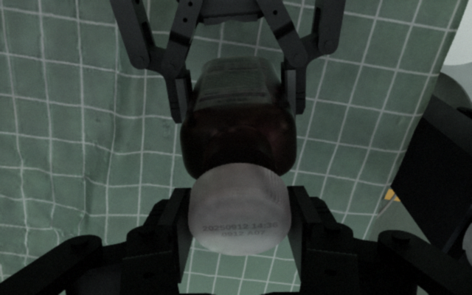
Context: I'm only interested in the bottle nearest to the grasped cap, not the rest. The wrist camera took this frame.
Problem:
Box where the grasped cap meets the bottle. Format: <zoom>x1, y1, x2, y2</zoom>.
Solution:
<zoom>180, 120, 330, 270</zoom>
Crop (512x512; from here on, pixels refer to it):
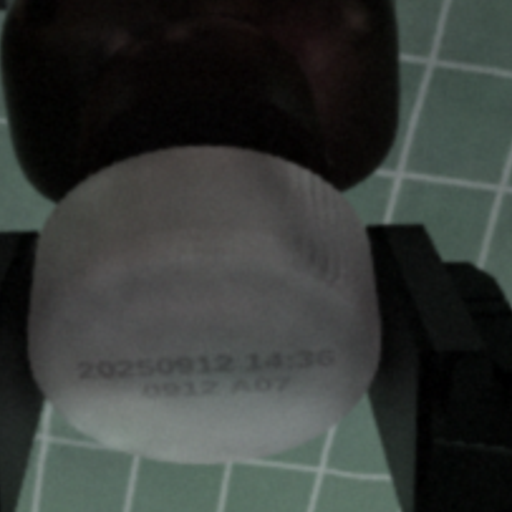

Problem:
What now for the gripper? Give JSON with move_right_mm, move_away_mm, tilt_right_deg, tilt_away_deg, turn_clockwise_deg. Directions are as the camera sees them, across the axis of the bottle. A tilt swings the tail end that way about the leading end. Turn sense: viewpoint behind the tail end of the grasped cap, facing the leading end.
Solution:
{"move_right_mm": 0.1, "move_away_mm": -2.9, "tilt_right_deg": 0, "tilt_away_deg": -14, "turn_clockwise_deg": 0}

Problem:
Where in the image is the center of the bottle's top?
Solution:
[202, 206]

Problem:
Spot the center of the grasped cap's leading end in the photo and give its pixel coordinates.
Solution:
[202, 266]

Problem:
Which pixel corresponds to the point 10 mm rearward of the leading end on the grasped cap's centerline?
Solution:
[204, 330]

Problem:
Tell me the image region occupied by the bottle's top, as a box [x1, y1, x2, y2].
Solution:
[70, 87, 335, 314]

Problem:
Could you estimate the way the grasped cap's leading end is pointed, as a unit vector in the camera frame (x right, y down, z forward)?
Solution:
[-0.01, -0.65, 0.76]

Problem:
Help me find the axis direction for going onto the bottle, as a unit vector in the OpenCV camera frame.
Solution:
[0.00, -0.44, 0.90]

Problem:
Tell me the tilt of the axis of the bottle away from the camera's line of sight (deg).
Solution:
32°

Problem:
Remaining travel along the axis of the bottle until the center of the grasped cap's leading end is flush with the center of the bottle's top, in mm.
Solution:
9 mm

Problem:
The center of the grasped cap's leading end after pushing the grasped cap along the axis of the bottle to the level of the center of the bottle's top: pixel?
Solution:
[202, 225]
